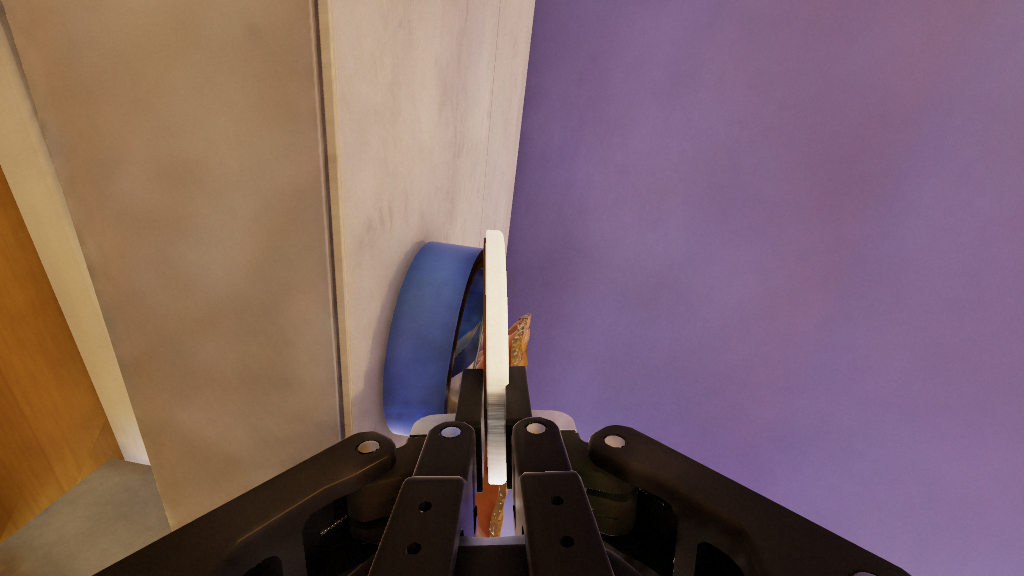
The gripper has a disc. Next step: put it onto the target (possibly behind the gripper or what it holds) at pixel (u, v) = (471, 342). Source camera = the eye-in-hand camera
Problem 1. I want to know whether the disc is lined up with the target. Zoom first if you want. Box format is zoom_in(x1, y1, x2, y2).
zoom_in(260, 30, 800, 570)
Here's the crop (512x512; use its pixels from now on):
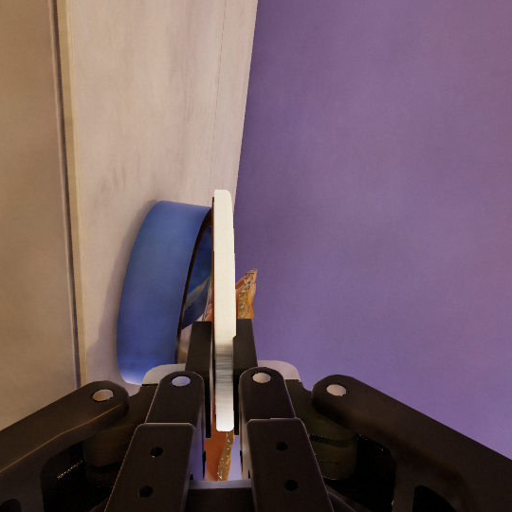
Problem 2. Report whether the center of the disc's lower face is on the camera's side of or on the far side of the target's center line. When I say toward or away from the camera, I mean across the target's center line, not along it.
camera's side
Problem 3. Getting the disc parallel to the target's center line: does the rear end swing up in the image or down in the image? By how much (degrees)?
10° down
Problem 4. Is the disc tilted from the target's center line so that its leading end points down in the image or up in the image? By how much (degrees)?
10° down
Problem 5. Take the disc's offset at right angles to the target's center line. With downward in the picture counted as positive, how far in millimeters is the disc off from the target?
+3 mm
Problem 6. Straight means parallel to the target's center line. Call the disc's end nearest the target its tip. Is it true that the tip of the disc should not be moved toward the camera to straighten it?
Yes
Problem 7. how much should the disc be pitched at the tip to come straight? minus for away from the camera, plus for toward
-6°
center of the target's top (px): [200, 296]
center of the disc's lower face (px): [213, 305]
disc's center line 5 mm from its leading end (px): [224, 305]
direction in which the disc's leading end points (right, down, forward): [-1.00, 0.01, -0.05]
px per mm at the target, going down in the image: 1.9
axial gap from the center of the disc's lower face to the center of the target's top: 10 mm
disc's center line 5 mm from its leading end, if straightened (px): [224, 307]
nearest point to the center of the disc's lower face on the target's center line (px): [220, 299]
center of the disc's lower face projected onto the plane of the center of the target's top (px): [191, 301]
